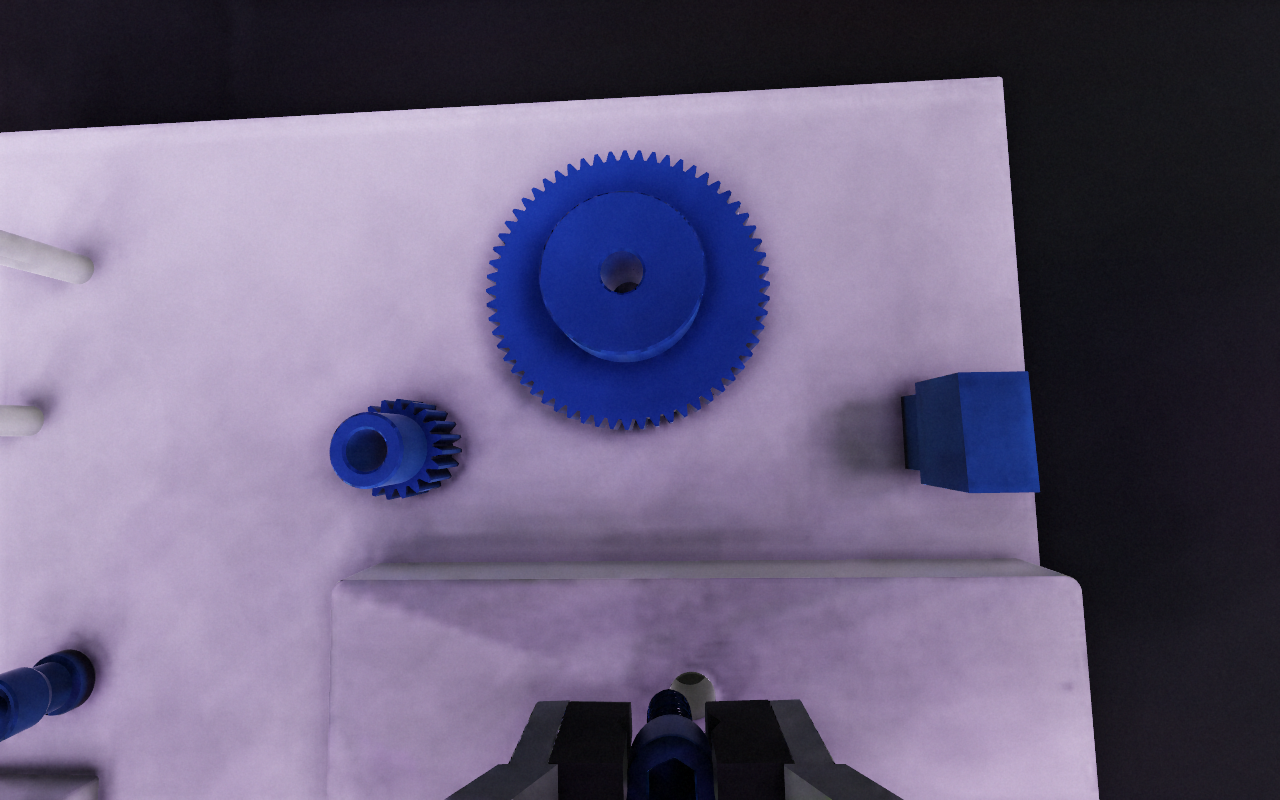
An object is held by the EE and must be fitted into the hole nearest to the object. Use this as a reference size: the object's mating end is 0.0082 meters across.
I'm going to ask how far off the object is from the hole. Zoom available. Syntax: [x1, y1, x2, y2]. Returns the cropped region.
[550, 590, 760, 800]
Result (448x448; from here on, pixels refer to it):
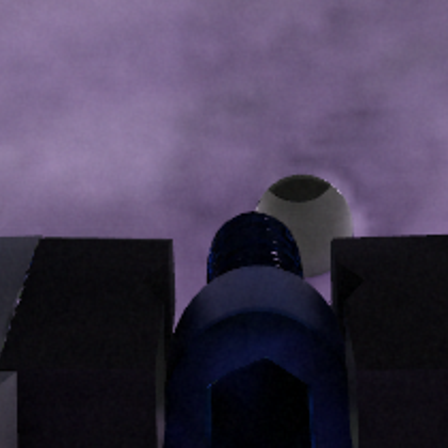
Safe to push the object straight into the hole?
No. Swing the object's tail end 9° to the far side, pivoting on its leading end. Shift the object 4.6 mm right. Then push it straight in.
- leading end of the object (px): [254, 260]
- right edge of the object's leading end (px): [301, 259]
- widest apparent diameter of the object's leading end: 105 px
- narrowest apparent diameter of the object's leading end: 92 px
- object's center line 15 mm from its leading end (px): [255, 338]
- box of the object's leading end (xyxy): [207, 208, 301, 314]
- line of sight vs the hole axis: 27°
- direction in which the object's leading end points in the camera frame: [0.05, 0.23, 0.97]
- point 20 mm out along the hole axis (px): [317, 370]
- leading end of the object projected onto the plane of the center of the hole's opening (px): [253, 230]
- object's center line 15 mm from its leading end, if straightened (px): [255, 375]
